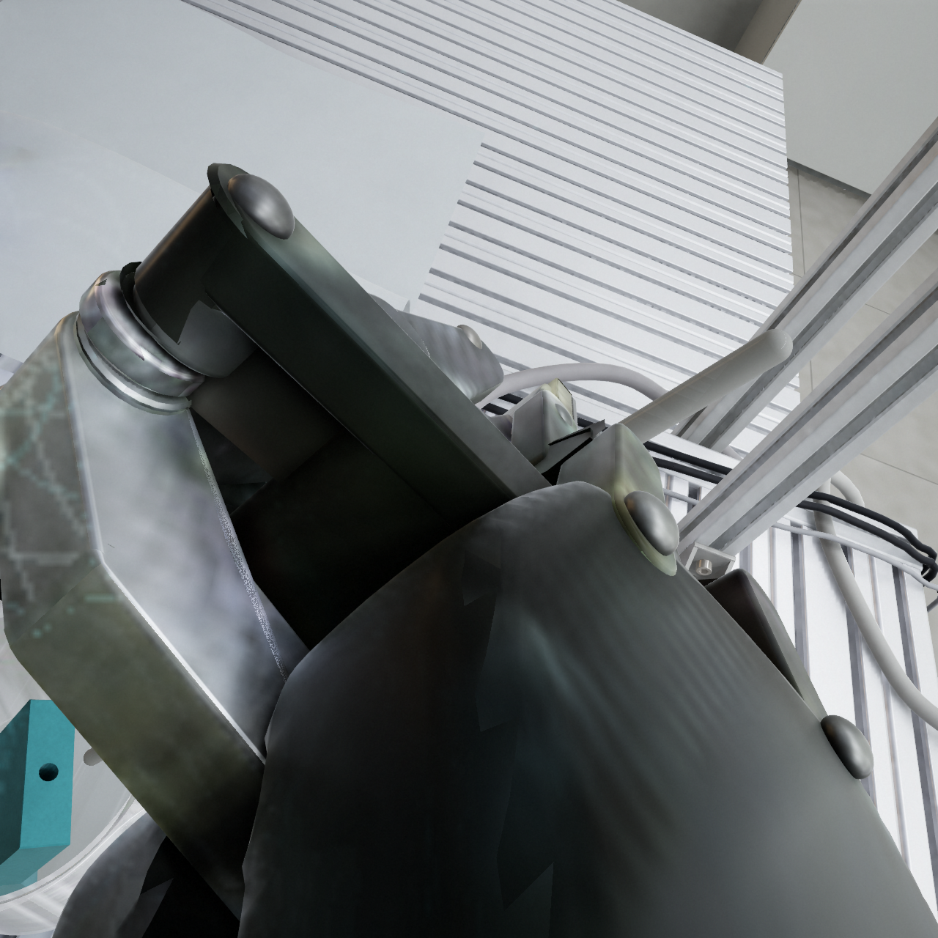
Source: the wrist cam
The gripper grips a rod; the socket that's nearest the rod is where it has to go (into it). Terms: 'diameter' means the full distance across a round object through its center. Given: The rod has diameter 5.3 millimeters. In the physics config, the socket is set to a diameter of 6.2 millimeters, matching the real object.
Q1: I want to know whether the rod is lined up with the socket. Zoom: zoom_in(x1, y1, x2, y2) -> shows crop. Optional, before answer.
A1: zoom_in(20, 720, 120, 820)
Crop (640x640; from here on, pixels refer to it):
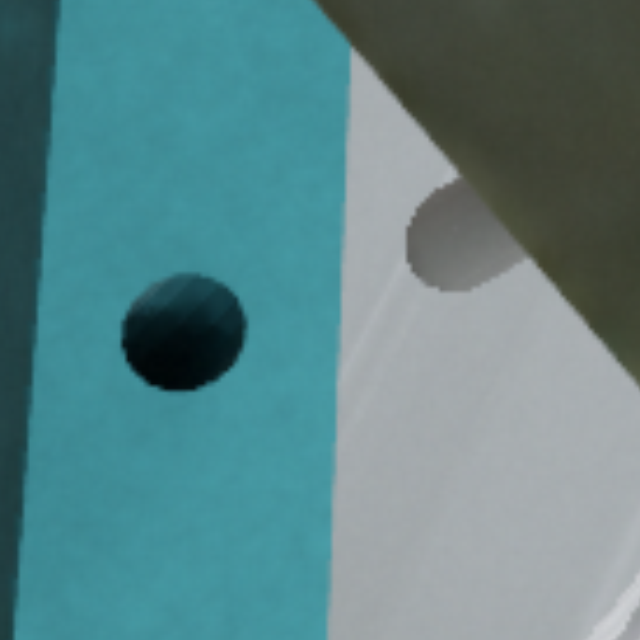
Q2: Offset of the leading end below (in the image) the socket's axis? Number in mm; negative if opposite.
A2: 1.9
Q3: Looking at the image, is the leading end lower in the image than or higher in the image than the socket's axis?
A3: Lower
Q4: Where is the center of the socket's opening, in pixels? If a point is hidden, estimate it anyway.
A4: (184, 332)
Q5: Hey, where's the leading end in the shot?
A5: (440, 249)
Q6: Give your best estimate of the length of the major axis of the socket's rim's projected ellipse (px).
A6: 128 px
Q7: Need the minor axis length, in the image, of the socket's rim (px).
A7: 114 px
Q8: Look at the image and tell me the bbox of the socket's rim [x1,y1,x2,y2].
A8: [121, 274, 246, 391]
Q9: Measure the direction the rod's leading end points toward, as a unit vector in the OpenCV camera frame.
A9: [-0.70, 0.47, 0.54]
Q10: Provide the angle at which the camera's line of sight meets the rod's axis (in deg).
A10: 25°
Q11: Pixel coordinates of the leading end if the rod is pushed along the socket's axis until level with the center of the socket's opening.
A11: (278, 399)
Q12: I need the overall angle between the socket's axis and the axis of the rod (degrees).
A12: 6°
